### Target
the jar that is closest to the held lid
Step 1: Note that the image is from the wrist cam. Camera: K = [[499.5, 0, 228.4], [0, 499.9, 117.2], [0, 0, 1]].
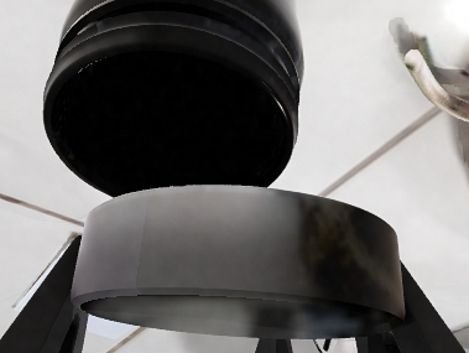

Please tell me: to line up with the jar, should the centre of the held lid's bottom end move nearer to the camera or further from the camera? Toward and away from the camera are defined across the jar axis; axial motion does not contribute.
nearer
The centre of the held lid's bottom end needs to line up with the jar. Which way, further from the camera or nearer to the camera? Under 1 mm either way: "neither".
nearer
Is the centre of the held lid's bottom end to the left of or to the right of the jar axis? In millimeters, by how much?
18.0 mm right
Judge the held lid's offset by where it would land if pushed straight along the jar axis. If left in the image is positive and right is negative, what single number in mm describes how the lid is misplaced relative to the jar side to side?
-18.0 mm
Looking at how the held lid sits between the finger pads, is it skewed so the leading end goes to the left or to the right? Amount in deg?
0°
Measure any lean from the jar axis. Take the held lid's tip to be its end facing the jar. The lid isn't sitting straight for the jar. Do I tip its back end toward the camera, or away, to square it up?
Toward
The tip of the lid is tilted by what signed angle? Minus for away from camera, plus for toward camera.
+16°
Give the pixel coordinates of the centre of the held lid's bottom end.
(239, 238)
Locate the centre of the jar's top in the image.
(168, 142)
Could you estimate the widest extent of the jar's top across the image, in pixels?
255
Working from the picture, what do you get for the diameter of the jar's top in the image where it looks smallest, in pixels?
168
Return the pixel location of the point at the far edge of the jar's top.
(166, 213)
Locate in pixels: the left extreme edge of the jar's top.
(41, 128)
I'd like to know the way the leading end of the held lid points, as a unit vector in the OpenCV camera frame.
[0.06, -0.88, 0.48]
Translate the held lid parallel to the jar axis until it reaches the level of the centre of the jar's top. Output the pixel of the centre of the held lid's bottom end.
(242, 171)
